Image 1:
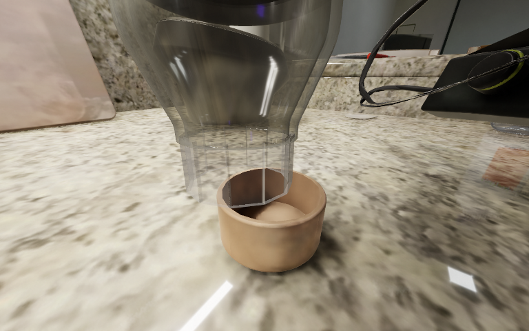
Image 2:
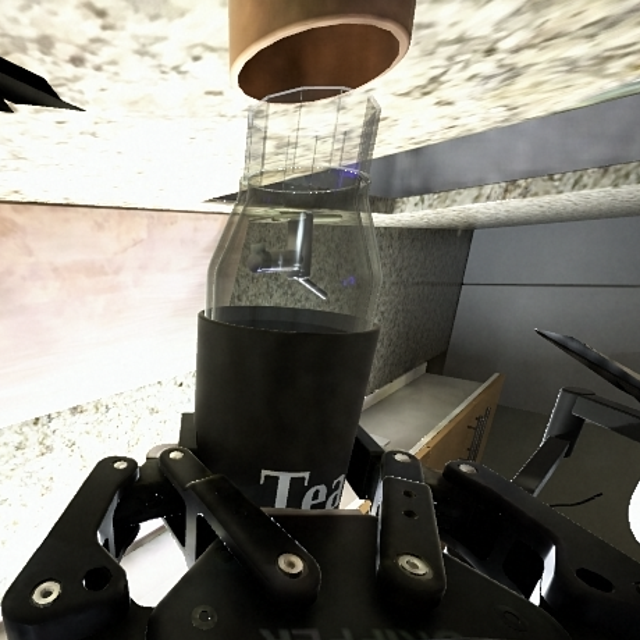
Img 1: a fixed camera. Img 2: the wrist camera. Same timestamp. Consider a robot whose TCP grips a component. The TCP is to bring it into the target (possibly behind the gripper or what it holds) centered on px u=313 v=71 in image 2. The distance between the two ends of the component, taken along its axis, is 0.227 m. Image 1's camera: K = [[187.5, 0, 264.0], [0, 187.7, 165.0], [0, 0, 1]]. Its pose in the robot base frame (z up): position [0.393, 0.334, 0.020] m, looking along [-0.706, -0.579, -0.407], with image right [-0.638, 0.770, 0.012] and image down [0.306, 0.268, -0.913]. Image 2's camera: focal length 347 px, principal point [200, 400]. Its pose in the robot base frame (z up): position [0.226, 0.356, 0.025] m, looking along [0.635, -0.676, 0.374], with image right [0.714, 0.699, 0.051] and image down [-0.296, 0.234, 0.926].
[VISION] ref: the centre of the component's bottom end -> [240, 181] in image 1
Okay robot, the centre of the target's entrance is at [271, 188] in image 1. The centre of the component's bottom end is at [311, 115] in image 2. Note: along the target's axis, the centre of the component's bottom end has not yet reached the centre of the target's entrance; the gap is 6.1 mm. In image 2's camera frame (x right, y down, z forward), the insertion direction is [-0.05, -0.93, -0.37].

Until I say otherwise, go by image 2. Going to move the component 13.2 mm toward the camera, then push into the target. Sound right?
Not yet. Tilt the component's tail end 5 degrees right, pivoting on its leading end. Then make that move, and guide it straight in.
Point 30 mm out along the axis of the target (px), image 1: [273, 118]
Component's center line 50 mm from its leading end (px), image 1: [234, 34]
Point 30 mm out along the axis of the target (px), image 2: [306, 195]
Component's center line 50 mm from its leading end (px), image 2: [289, 281]
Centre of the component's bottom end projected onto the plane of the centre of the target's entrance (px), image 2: [312, 91]
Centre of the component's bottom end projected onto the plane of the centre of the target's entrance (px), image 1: [241, 194]
